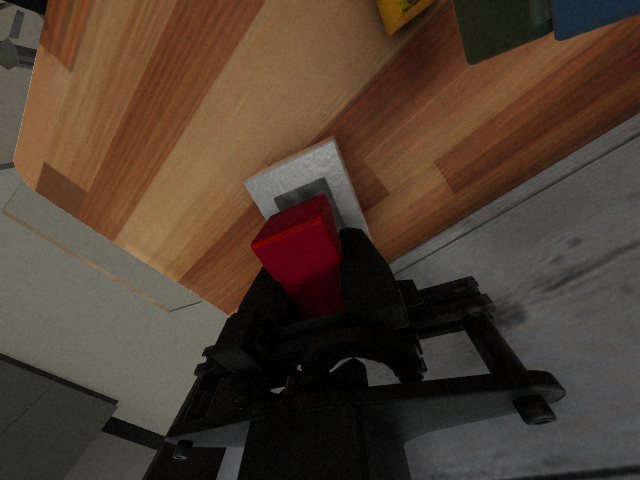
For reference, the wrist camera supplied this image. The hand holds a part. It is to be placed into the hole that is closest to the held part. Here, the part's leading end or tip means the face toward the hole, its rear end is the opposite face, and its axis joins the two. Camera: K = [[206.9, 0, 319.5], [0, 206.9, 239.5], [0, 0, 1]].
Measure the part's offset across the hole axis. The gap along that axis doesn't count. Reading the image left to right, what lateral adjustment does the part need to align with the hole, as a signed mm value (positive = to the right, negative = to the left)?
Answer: -2.1 mm
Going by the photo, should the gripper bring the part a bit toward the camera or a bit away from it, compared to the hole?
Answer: A bit toward the camera, 2.5 mm.
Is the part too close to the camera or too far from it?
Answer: Too far
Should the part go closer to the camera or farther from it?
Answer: Closer
